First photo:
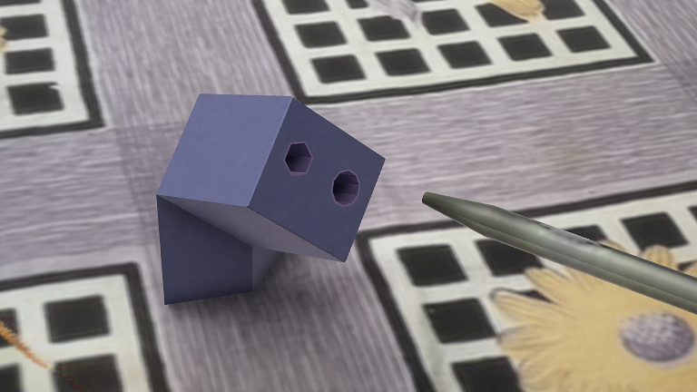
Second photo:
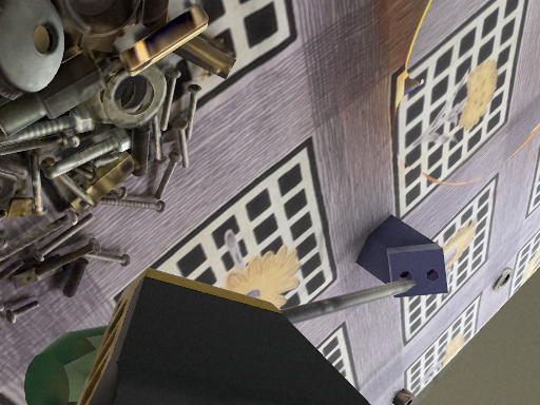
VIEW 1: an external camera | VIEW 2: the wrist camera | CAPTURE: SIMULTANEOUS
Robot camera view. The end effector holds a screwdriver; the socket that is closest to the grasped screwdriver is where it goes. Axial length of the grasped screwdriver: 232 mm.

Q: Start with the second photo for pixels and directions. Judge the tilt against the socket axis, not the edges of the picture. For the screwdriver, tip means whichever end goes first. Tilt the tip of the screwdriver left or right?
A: Left

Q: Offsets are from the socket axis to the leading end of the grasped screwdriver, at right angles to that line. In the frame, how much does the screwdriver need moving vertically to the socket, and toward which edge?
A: 1 mm, toward the bottom edge

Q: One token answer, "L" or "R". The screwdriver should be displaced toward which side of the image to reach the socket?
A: L

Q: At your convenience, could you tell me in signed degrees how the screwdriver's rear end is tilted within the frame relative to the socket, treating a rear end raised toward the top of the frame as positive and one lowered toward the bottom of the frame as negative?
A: +2°
